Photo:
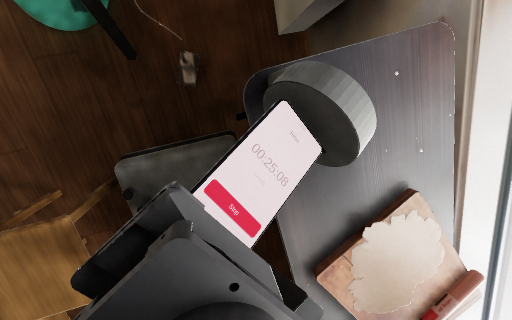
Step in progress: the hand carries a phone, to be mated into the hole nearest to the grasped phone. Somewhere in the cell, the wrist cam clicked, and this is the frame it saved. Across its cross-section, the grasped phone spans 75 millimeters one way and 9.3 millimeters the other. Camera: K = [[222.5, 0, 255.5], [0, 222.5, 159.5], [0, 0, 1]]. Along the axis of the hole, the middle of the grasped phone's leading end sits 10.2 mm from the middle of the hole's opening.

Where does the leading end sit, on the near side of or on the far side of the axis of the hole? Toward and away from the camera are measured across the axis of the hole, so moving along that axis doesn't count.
Near side

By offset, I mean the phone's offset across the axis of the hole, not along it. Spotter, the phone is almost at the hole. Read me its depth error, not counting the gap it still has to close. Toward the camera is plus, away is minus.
+21.0 mm

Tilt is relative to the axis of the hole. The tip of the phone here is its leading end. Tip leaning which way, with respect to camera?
Away from the camera.

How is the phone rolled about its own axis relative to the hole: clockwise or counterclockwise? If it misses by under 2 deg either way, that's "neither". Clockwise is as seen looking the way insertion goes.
neither

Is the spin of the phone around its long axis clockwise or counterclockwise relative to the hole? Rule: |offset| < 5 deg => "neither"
neither

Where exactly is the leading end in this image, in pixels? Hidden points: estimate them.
(302, 124)

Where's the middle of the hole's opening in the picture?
(305, 129)

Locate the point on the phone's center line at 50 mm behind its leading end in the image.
(275, 156)

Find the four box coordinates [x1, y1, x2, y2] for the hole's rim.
[282, 101, 327, 153]

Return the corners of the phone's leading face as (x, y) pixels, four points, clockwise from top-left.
(281, 100), (286, 98), (323, 146), (317, 147)

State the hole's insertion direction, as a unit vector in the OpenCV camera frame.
[0.64, -0.71, 0.31]

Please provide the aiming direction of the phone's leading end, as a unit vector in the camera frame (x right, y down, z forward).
[0.61, -0.69, 0.38]

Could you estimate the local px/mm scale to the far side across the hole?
0.5

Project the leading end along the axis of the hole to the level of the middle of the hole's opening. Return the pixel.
(308, 118)

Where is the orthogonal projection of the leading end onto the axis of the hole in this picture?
(300, 135)
